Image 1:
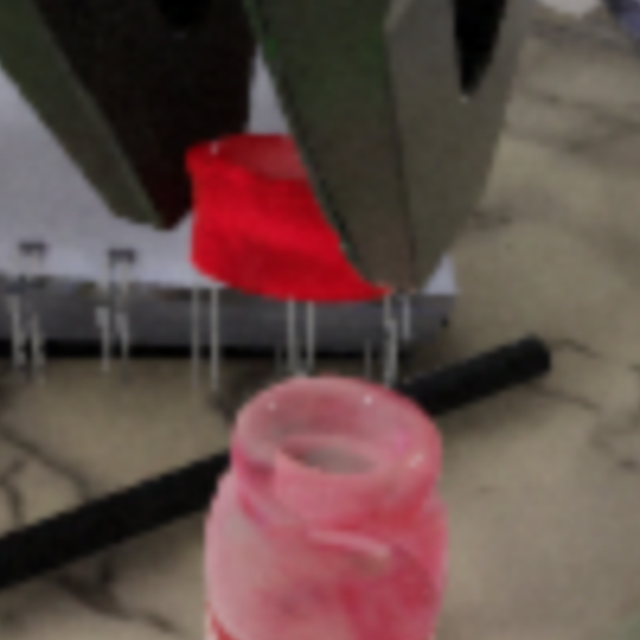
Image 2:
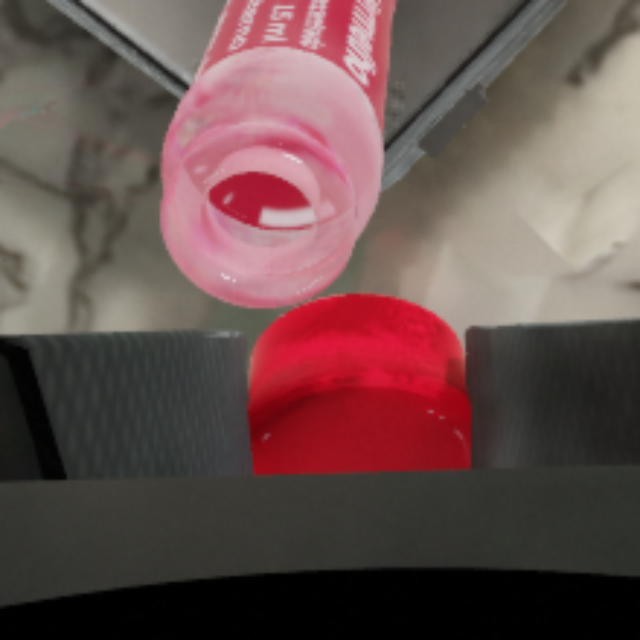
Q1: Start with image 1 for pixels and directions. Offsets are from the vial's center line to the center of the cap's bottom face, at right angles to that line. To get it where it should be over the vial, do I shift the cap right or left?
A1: right
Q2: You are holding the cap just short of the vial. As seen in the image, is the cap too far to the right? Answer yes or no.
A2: No
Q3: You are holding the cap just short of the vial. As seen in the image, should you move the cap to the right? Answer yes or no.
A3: Yes
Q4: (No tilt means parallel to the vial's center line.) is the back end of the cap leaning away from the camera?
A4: yes
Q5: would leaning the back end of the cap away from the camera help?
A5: no
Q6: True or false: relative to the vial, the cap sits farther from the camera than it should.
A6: True
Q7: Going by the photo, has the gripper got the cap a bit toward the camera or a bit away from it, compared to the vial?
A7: A bit away from the camera, 10 mm.
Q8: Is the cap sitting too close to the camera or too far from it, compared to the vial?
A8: Too far
